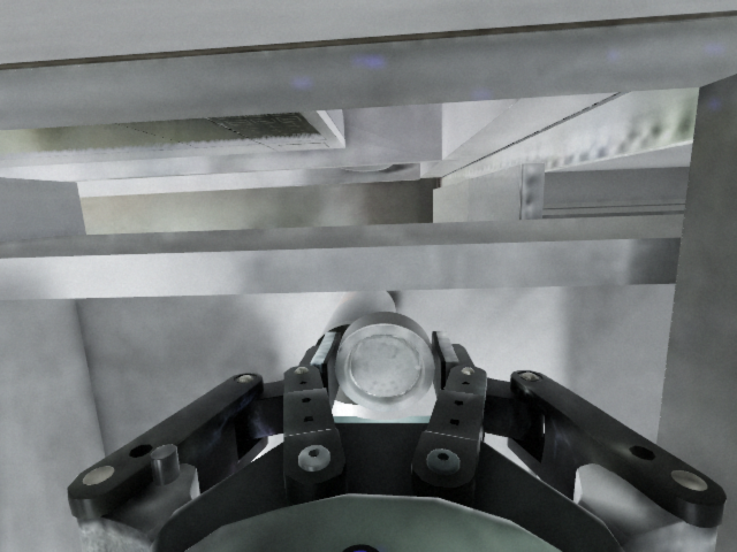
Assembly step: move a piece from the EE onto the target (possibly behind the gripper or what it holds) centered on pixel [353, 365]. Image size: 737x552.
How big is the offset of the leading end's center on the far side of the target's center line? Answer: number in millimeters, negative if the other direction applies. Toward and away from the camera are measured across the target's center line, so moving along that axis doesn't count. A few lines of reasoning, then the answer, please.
Leading end at (385, 354), target at (353, 365)
Gap along the axis ≈ 8.9 mm
Pushed straight on, it lands at (385, 346)
Its miss has a component of 22.8 px nearer to the camera
Scale that way ≈ 2.02 px/mm
Offset = 22.8 / 2.02 = 11.3 mm
Answer: -11.3
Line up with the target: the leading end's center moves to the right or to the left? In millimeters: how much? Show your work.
Leading end at (385, 354), target at (353, 365)
Gap along the axis ≈ 8.9 mm
Pushed straight on, it lands at (385, 346)
Its miss has a component of 29.3 px to the right
Scale that way ≈ 2.16 px/mm
Offset = 29.3 / 2.16 = 13.6 mm
Answer: 13.6 mm left
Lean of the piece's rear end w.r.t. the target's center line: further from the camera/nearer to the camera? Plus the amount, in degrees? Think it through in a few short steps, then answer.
If it were straight, the piece would be seen about 23° from end-on
It's seen about 30° from end-on
Its rear end leans 30 - 23 = 7° further from the camera, so its leading end points nearer to the camera
Answer: 7 degrees further
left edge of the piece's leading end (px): (339, 348)
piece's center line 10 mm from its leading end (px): (384, 366)
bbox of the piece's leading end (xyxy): [339, 311, 431, 393]
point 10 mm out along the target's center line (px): (351, 375)
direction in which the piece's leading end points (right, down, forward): [0.06, -0.31, 0.95]
